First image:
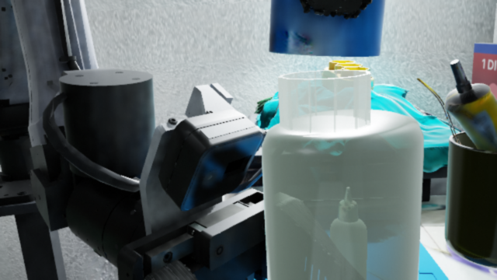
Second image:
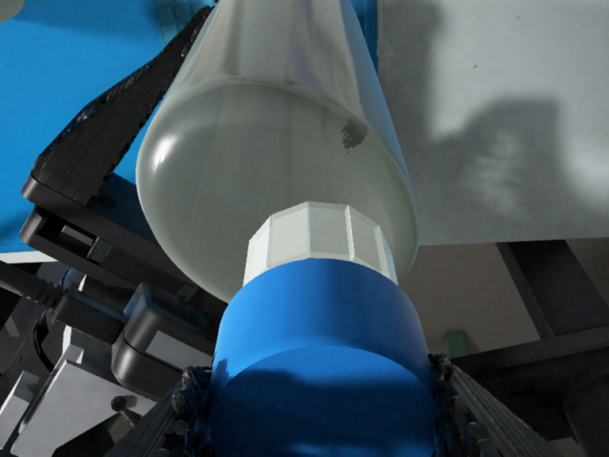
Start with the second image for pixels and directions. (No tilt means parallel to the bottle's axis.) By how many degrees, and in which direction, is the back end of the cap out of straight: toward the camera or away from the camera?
5°, toward the camera
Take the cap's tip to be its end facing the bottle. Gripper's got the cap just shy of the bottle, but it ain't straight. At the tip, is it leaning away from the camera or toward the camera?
Away
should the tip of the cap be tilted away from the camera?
no
